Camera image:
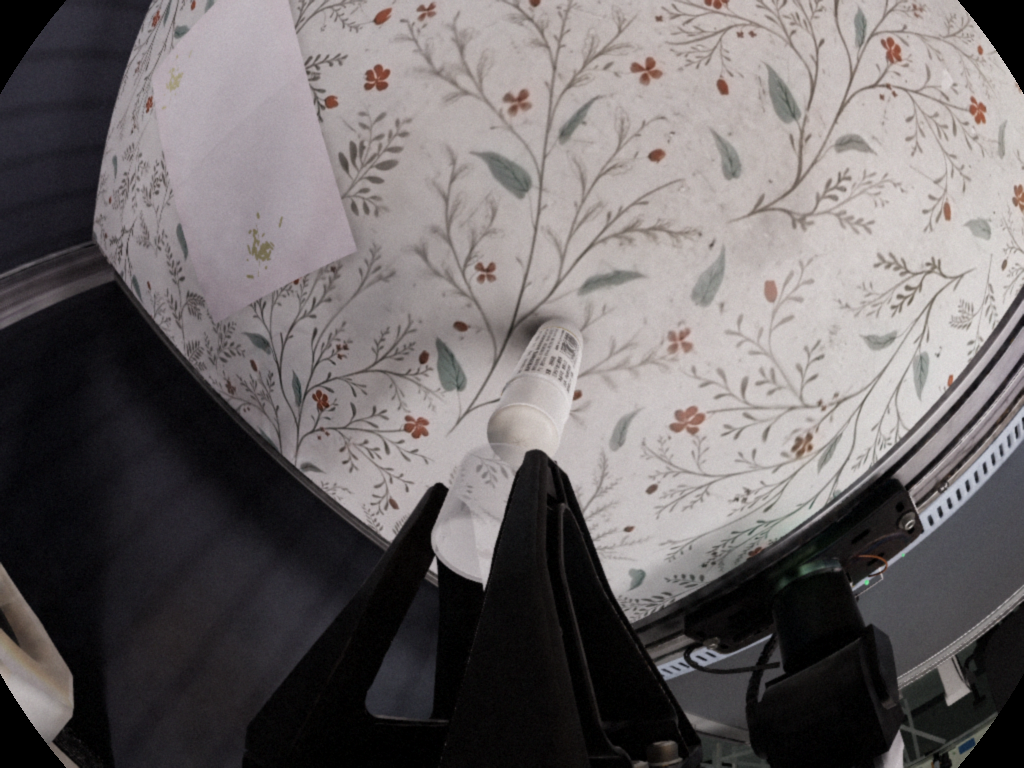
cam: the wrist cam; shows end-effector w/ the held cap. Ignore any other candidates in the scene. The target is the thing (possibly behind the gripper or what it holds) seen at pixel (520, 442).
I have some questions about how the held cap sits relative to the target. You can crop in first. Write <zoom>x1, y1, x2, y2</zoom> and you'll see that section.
<zoom>390, 350, 630, 590</zoom>
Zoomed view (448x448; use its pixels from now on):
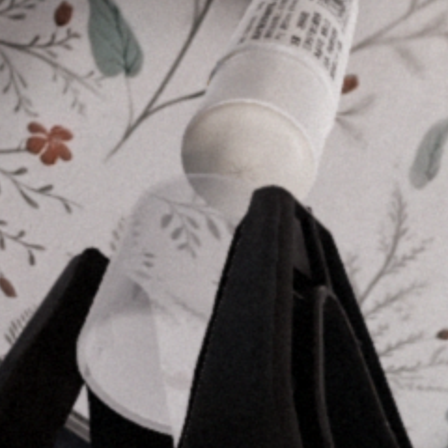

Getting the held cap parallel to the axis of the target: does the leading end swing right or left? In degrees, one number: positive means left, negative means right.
-4

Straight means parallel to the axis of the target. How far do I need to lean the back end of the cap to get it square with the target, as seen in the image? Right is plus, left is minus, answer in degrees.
-4°

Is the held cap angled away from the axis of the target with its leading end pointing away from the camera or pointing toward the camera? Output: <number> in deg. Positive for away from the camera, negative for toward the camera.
-2

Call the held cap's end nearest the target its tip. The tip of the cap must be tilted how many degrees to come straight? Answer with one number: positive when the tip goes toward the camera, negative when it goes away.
-2°

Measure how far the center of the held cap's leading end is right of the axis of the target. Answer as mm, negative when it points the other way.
0.2
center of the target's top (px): (242, 173)
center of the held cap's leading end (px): (215, 245)
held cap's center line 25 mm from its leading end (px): (174, 381)
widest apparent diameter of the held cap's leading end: 181 px
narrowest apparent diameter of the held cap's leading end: 130 px
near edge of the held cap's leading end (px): (241, 179)
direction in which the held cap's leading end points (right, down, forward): [0.18, -0.48, 0.86]
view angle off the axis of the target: 36 degrees
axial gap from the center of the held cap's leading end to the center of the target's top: 19.1 mm
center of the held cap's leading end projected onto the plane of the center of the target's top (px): (244, 172)
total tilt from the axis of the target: 4 degrees
